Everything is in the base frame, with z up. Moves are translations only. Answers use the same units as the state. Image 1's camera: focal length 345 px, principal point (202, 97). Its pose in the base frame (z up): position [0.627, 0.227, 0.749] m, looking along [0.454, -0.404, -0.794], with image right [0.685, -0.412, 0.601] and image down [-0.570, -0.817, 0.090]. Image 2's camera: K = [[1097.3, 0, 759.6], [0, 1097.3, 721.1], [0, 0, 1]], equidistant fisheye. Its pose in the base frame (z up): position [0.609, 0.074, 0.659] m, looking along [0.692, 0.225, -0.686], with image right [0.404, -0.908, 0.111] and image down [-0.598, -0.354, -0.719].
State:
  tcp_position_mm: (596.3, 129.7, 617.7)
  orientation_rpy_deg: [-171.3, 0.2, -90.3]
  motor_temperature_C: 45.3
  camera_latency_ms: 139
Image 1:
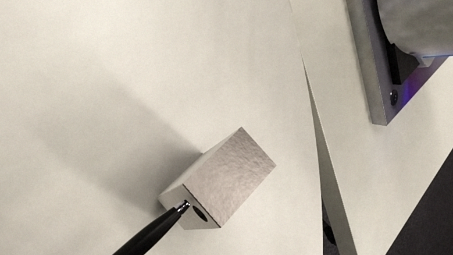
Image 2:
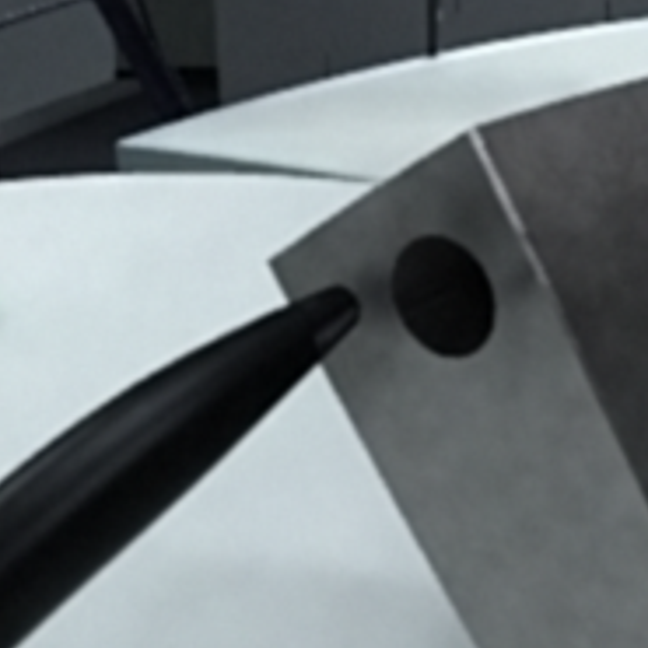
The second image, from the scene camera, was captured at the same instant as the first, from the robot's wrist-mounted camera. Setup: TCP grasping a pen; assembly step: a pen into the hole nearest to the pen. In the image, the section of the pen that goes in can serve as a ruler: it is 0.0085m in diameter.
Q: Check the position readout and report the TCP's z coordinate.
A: 617.7
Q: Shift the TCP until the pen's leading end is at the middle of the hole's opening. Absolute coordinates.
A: (597.8, 121.5, 619.2)
